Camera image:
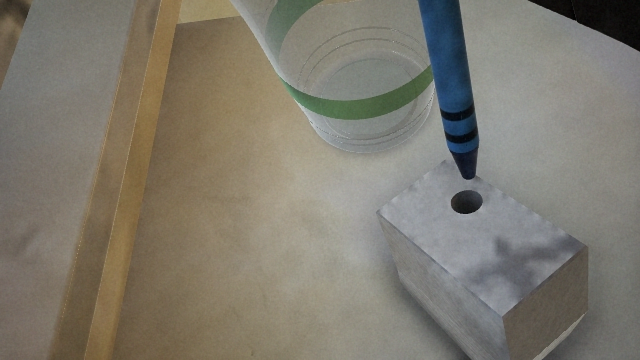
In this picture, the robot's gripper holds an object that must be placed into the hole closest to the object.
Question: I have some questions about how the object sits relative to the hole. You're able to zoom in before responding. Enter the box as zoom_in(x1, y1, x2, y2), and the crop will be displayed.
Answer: zoom_in(370, 60, 550, 240)
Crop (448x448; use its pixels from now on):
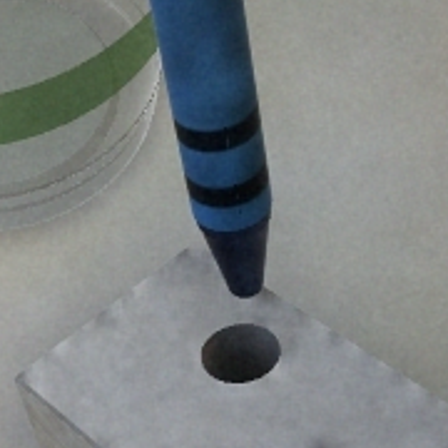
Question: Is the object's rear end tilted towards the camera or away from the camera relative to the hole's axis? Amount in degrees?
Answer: 0.7 deg towards
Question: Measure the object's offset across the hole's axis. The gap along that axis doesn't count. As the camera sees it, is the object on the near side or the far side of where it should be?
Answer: the near side
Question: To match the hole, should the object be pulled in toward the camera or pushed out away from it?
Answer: Pushed out
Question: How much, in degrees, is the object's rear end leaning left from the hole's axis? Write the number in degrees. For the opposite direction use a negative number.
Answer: -1.0
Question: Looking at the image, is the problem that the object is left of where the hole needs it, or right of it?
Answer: It's right of it.
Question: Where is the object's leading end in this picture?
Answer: (246, 288)
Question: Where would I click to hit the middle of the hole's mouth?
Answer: (240, 353)
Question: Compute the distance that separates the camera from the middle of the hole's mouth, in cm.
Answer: 16.4 cm
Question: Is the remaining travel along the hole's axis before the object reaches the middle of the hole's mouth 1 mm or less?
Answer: No
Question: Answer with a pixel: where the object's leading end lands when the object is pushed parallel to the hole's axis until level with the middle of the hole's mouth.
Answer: (260, 359)
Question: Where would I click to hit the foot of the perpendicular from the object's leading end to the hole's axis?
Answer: (224, 281)
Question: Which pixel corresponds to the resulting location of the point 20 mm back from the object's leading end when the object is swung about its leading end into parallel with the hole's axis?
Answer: (217, 146)
